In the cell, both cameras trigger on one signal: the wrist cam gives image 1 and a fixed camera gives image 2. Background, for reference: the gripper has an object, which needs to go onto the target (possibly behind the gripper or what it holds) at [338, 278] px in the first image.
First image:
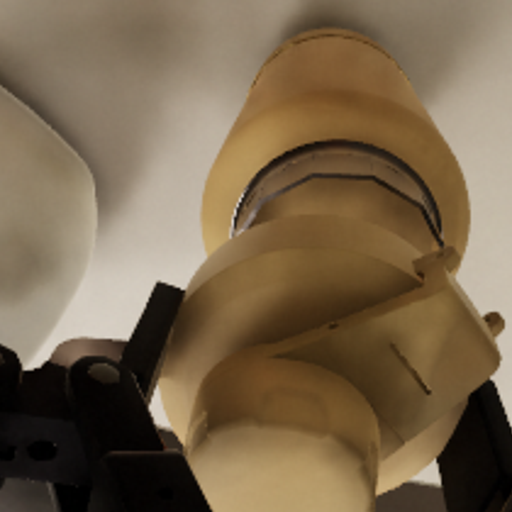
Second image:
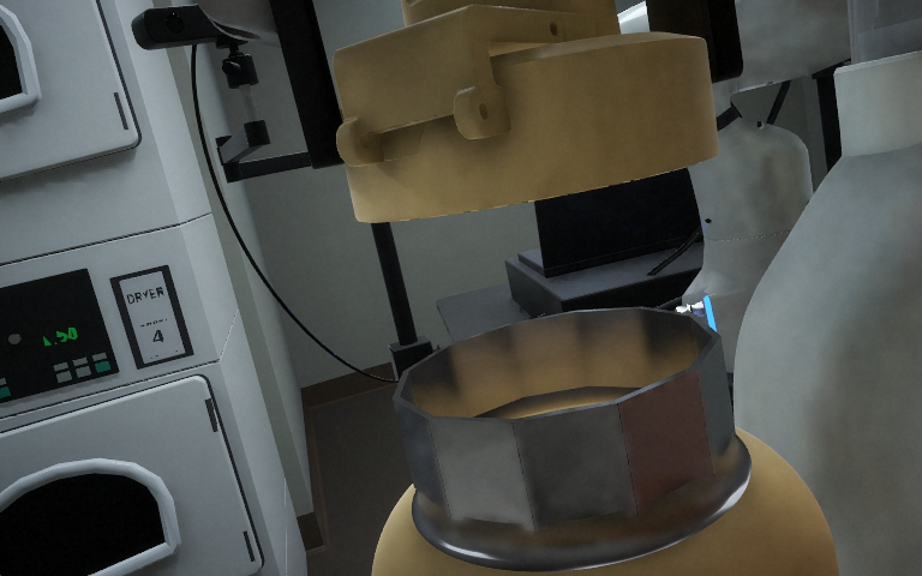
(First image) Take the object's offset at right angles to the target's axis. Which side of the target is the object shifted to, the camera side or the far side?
The far side, 3 mm.

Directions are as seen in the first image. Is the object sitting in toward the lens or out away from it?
out

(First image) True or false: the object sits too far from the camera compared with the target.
True

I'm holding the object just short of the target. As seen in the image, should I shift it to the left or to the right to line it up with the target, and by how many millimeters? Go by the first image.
To the right, 6 mm

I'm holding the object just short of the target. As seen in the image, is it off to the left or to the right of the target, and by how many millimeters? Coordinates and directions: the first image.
To the left, 6 mm

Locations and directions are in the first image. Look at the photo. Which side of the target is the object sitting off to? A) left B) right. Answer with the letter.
A
